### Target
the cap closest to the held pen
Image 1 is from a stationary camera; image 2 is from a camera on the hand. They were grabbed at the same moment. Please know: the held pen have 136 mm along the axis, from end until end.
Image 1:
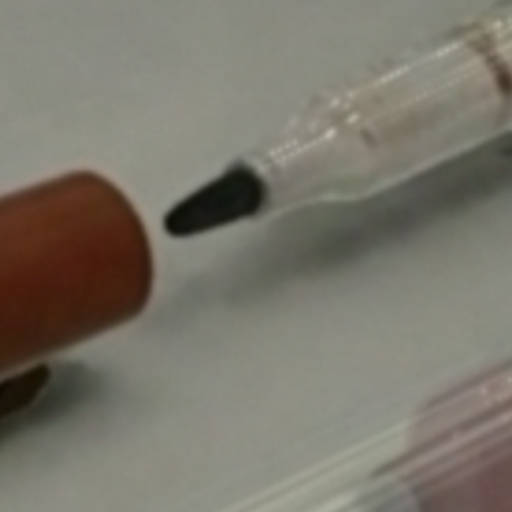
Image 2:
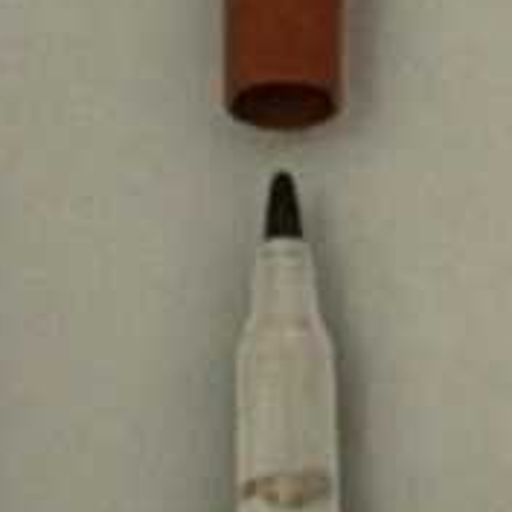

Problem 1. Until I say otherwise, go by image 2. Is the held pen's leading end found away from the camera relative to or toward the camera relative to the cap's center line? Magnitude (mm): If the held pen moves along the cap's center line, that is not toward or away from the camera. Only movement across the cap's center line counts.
away, 0.5 mm
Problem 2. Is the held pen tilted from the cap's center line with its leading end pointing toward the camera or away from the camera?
away
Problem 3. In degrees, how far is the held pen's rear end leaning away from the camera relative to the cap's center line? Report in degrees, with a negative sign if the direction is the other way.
-3
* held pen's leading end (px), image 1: (166, 227)
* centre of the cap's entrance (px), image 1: (101, 246)
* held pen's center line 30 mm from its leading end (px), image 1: (468, 85)
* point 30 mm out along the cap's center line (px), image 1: (419, 121)
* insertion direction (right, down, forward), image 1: [-0.59, 0.22, -0.77]
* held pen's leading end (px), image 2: (282, 171)
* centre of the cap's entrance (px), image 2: (283, 107)
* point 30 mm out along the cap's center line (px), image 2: (281, 440)
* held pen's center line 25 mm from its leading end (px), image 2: (286, 445)
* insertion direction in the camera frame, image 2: [0.01, -0.99, 0.14]
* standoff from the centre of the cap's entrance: 5.7 mm
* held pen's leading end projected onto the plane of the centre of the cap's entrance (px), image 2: (282, 109)
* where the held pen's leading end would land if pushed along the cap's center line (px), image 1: (102, 253)
